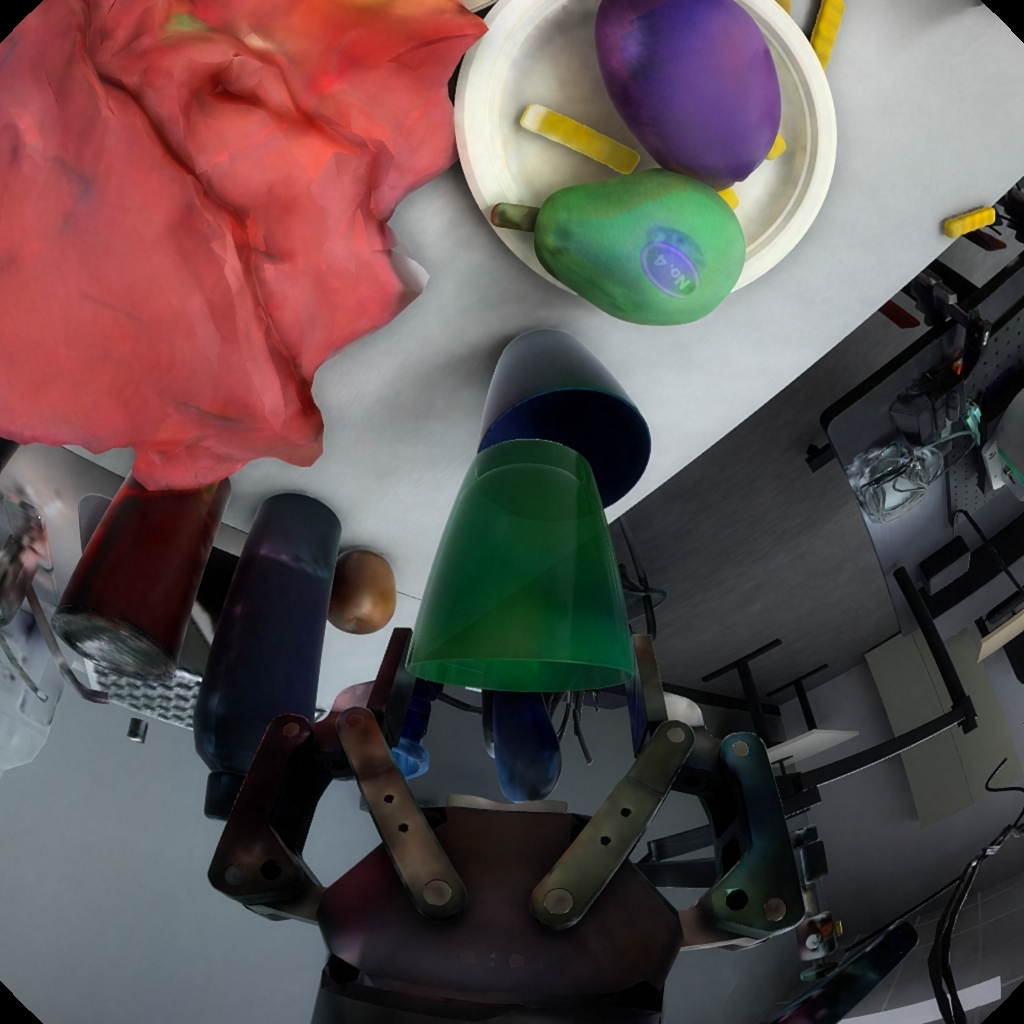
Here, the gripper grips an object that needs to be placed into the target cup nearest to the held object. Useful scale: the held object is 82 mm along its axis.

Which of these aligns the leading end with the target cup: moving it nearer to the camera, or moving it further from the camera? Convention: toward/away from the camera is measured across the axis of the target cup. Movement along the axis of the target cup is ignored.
Further

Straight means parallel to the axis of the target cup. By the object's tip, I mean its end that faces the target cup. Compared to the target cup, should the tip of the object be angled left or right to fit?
Left.

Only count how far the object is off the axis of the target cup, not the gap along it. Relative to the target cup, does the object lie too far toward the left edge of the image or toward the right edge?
It lies too far toward the left edge.

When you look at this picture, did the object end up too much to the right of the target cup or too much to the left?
left

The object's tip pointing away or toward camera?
toward

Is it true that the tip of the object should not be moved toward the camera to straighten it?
Yes

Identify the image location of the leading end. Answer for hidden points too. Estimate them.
(530, 474)

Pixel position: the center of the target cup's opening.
(565, 461)

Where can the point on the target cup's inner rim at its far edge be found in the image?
(574, 516)

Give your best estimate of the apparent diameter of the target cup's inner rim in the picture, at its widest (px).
171 px

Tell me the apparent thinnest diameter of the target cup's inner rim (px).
126 px

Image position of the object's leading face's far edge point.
(539, 504)

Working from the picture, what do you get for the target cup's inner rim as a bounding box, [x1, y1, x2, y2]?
[480, 389, 648, 518]

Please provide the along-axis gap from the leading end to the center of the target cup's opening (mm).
12.0 mm

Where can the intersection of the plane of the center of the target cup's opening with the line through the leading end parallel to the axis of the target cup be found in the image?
(527, 455)
